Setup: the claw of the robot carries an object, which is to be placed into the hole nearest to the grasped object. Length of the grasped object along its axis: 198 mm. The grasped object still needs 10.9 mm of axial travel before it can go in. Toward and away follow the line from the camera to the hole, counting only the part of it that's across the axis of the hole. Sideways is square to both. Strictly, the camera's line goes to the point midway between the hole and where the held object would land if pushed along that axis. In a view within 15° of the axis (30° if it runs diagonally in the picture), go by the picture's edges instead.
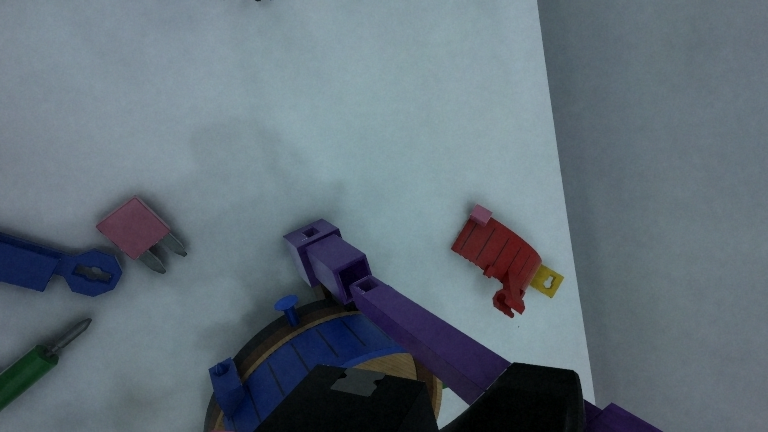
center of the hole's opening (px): (355, 279)
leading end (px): (360, 288)
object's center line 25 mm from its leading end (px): (376, 300)
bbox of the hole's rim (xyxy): [337, 258, 372, 300]
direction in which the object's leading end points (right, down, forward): [-0.44, -0.13, 0.89]
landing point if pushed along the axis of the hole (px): (353, 282)
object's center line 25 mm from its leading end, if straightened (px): (379, 303)
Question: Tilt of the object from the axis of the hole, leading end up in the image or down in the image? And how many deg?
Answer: 1° down
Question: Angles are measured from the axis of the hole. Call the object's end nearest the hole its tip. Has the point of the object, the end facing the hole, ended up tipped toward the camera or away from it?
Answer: Away from it
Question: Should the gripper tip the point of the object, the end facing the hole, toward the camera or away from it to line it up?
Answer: Toward the camera
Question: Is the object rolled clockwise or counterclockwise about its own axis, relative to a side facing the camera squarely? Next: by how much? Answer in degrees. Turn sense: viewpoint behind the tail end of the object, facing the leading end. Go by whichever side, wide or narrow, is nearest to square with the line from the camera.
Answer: 30° clockwise
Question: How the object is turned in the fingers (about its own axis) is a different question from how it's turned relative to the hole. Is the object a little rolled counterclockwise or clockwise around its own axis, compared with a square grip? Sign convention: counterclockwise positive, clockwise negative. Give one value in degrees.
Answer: 1
